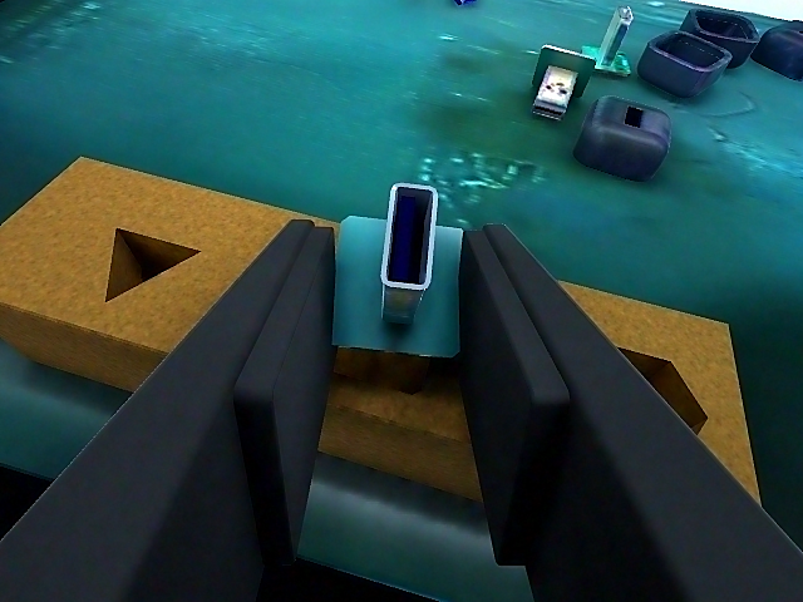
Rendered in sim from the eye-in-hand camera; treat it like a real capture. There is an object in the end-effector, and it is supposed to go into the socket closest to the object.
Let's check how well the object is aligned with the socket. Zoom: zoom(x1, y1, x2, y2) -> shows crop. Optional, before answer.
zoom(250, 90, 680, 520)
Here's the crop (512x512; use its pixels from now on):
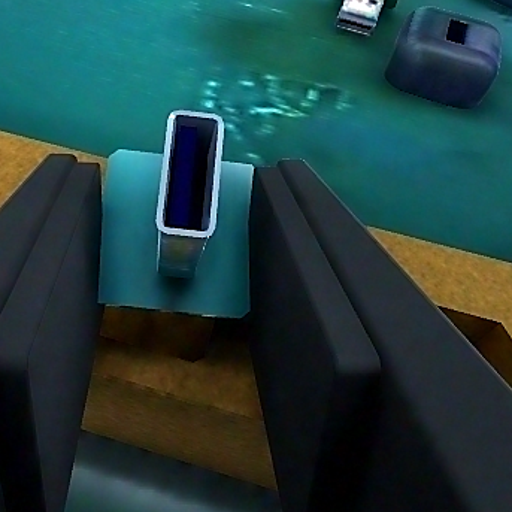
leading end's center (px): (176, 235)
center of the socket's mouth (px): (151, 279)
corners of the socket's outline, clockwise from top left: (109, 208), (236, 242), (202, 365), (55, 321)
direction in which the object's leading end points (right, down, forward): [-0.06, 0.26, 0.96]
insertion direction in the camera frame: [-0.07, 0.58, 0.81]
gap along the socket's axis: 0.0123 m
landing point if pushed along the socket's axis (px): (171, 281)
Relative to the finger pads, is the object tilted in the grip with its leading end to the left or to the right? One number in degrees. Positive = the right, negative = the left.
-1.4
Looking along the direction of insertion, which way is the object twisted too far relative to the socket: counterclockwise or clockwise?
counterclockwise
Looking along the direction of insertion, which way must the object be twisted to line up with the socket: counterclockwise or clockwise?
clockwise
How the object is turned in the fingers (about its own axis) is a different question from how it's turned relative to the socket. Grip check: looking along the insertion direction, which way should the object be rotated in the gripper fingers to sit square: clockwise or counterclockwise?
Counterclockwise
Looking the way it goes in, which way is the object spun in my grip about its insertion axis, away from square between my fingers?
Clockwise
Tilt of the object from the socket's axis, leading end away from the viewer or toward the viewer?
away
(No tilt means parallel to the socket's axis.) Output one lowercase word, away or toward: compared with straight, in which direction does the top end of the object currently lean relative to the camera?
toward
